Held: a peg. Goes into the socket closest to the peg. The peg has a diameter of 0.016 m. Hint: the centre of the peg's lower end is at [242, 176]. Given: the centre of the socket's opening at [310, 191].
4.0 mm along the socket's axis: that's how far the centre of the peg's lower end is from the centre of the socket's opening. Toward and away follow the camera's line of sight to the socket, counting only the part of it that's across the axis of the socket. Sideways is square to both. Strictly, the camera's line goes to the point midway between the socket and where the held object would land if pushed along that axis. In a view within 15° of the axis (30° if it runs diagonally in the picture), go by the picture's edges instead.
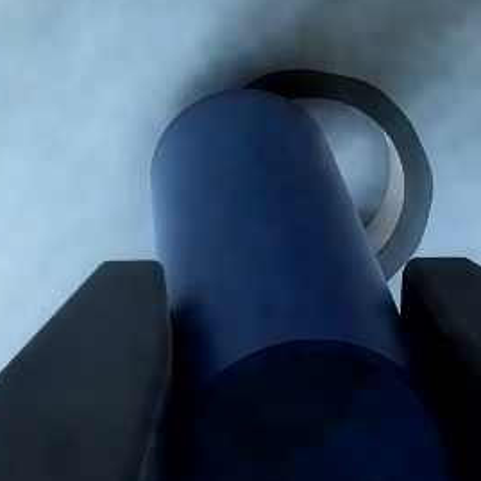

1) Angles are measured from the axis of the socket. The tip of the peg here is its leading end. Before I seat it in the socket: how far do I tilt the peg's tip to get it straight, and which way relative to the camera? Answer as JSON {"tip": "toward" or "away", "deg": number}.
{"tip": "away", "deg": 4.1}

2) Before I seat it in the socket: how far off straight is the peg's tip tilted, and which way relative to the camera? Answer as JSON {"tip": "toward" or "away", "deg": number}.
{"tip": "toward", "deg": 4.1}
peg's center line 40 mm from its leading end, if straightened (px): [295, 352]

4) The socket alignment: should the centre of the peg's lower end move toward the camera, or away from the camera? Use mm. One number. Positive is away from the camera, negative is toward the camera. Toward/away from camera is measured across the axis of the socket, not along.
+5
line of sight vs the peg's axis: 20.3 degrees
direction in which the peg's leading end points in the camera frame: [-0.01, -0.14, 0.99]
